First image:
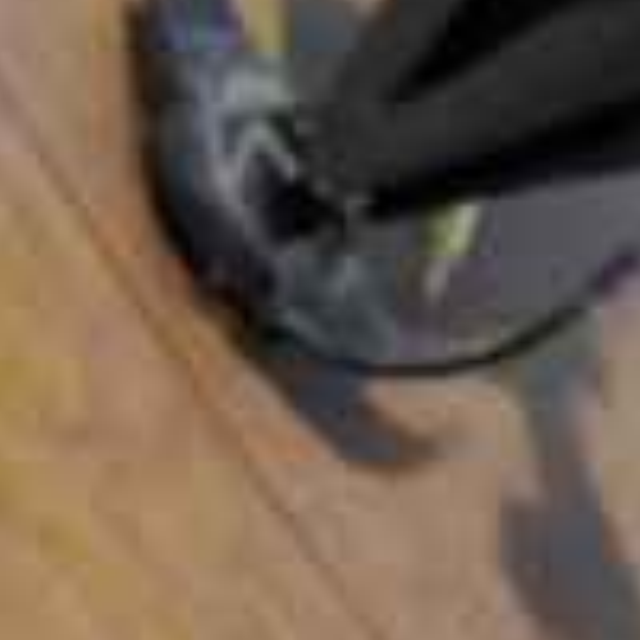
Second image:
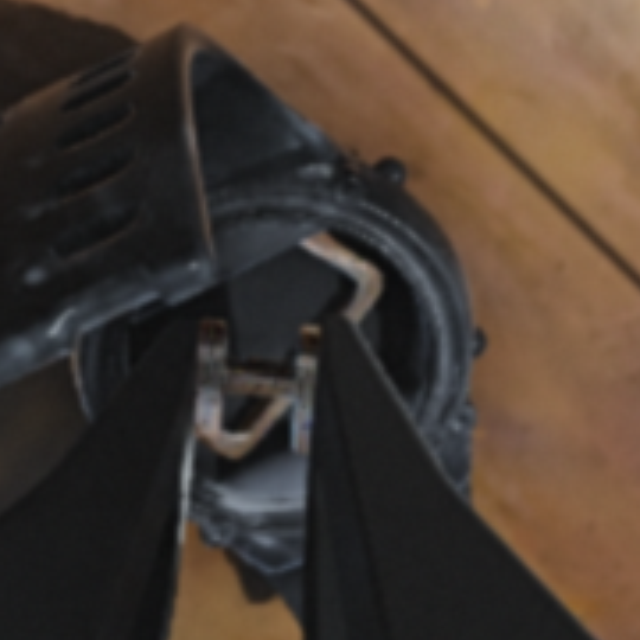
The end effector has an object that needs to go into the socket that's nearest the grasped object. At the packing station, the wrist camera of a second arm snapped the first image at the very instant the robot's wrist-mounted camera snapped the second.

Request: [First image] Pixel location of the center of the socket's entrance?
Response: [282, 171]

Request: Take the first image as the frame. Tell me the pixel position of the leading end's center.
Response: [327, 174]

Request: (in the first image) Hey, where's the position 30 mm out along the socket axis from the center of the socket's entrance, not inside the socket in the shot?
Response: [419, 97]

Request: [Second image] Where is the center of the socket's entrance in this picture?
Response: [279, 369]

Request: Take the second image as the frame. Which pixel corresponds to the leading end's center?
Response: [259, 376]

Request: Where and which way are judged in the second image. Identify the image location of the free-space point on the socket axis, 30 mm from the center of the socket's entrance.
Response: [305, 540]

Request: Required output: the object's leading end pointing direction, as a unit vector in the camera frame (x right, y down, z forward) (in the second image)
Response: [0.05, -0.32, 0.95]

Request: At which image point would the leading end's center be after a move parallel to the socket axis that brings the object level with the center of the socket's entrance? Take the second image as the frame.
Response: [256, 343]

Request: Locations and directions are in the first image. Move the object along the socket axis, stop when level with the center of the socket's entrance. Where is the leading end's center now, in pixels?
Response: [294, 192]

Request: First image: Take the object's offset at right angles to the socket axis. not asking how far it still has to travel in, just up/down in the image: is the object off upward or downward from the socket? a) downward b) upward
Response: a

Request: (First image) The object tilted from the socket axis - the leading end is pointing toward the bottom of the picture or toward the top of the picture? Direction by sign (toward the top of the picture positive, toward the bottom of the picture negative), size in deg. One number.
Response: 0

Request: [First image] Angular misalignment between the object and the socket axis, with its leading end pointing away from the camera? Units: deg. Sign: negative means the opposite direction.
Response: -8

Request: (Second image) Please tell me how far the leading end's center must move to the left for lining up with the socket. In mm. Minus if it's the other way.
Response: -2.2

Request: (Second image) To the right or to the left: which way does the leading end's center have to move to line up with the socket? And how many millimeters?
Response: 2.2 mm right
